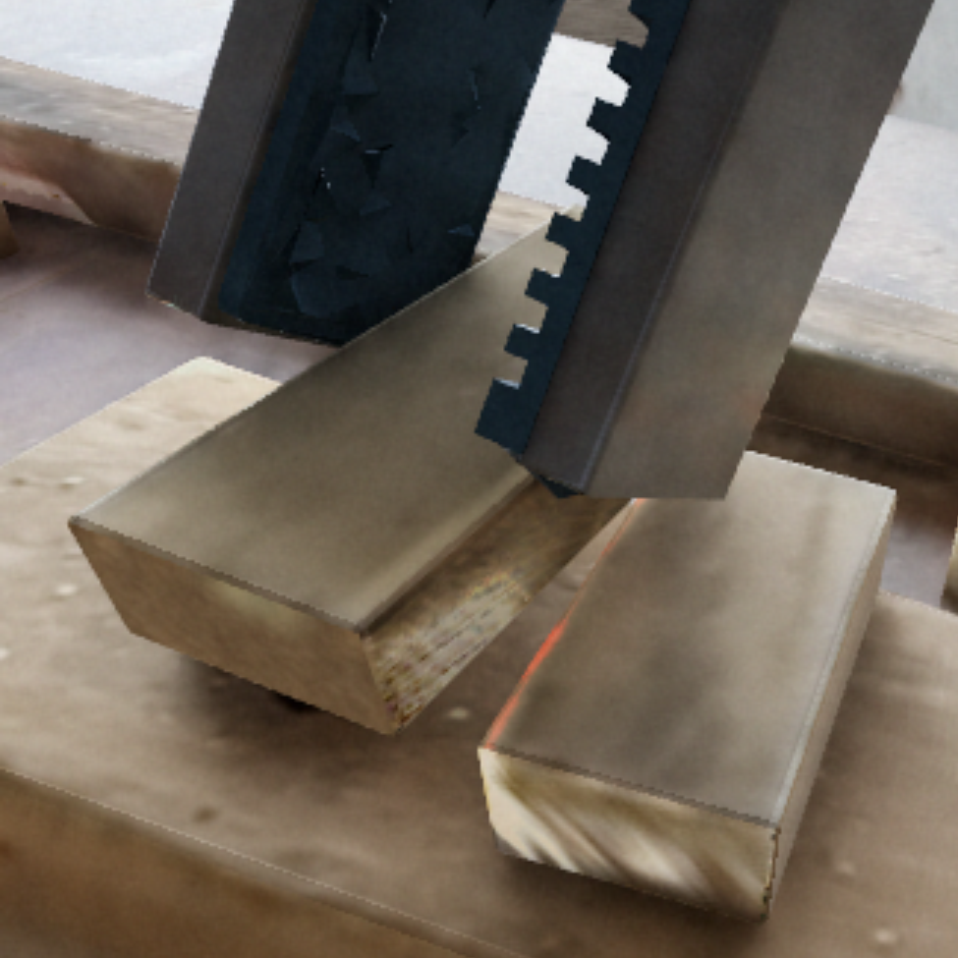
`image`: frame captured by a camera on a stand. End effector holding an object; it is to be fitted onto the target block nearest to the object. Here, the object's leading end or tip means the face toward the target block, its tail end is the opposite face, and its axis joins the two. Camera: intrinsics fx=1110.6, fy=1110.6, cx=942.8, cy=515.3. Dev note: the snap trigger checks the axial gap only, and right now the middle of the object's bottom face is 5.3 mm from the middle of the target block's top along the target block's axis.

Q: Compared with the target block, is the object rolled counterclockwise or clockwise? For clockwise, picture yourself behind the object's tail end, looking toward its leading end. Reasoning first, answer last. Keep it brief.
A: Across its leading end, its midline runs from [246, 697] to [670, 341]
Matched to the target block, that would run from [321, 727] to [616, 323]
So it's rolled about 14° clockwise
Final answer: clockwise

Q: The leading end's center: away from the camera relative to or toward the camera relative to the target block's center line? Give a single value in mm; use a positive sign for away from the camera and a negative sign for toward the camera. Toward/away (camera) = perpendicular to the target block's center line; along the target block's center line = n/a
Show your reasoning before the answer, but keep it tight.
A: Leading end at [497, 487], target block at [719, 596]
Gap along the axis ≈ 5.3 mm
Pushed straight on, it lands at [502, 531]
Its miss has a component of 73.7 px away from the camera
Scale that way ≈ 7.51 px/mm
Offset = 73.7 / 7.51 = 9.8 mm
Final answer: 9.8

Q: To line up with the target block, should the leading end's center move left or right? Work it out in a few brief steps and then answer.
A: Leading end at [497, 487], target block at [719, 596]
Gap along the axis ≈ 5.3 mm
Pushed straight on, it lands at [502, 531]
Its miss has a component of 215.5 px left
Scale that way ≈ 11.4 px/mm
Offset = 215.5 / 11.4 = 18.9 mm
Final answer: right

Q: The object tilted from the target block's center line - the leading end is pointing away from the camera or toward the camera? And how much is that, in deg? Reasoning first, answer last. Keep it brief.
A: If it were straight, the object would be seen about 51° from end-on
It's seen about 46° from end-on
Its tail end leans 51 - 46 = 5° toward the camera, so its leading end points away from the camera
Final answer: away, 5°

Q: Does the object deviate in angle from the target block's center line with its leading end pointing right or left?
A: right

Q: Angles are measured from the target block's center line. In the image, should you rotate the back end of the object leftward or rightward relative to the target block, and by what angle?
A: Rightward, 2°
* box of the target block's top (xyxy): [464, 429, 902, 833]
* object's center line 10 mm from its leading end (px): [481, 400]
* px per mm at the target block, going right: 11.2
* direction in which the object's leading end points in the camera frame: [-0.15, 0.70, 0.70]
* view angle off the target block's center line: 45°
